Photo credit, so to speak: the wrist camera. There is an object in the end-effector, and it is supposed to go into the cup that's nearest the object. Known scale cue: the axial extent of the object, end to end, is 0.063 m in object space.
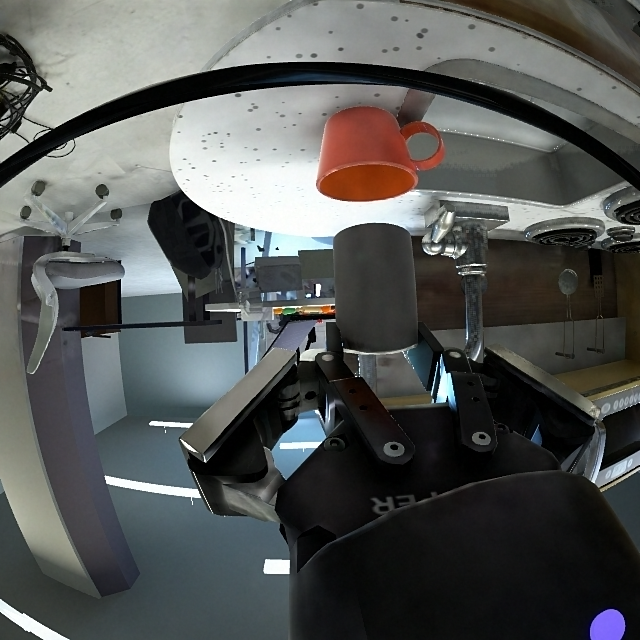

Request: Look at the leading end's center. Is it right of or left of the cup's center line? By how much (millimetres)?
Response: Right, 0.1 mm

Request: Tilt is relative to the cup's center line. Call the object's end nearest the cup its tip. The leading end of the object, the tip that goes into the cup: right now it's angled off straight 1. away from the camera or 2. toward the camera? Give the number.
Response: 1

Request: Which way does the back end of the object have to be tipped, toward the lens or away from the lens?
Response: Away from the lens

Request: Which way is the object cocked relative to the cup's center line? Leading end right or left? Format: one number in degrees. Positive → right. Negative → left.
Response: -0.4

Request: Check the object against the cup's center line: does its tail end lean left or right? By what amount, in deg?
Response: Right, 0.4°
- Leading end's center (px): [371, 238]
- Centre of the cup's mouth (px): [367, 185]
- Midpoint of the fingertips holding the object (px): [374, 334]
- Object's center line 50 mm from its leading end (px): [377, 329]
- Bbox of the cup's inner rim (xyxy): [320, 164, 414, 201]
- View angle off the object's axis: 67.3°
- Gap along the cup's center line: 31.9 mm
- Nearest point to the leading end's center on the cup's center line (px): [371, 238]
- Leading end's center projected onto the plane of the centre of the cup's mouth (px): [367, 185]
